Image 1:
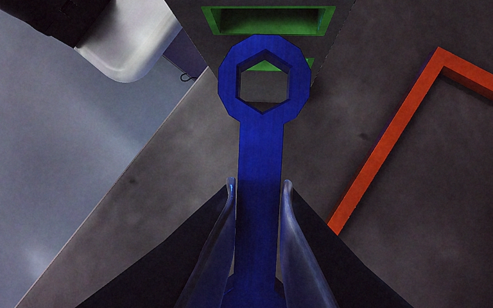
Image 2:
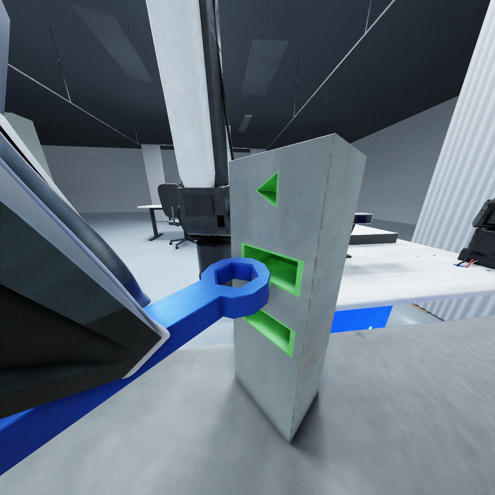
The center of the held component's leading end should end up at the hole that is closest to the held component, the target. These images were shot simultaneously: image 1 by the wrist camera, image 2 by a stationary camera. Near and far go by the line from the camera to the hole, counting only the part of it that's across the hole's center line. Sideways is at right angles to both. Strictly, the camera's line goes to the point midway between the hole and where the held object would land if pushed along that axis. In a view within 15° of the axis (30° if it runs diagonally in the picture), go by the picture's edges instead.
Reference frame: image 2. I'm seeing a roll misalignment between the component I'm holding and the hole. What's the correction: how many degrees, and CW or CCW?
3° CCW

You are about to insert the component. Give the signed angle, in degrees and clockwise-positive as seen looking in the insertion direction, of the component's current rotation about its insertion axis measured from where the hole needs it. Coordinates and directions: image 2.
+3°

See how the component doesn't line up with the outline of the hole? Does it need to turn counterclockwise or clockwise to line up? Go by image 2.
counterclockwise

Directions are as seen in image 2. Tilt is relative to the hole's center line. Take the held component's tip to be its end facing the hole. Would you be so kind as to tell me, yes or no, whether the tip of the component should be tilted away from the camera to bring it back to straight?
Yes

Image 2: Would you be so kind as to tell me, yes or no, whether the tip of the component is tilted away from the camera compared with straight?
No

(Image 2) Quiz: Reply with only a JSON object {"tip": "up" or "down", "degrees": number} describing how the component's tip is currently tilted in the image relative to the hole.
{"tip": "up", "degrees": 5}
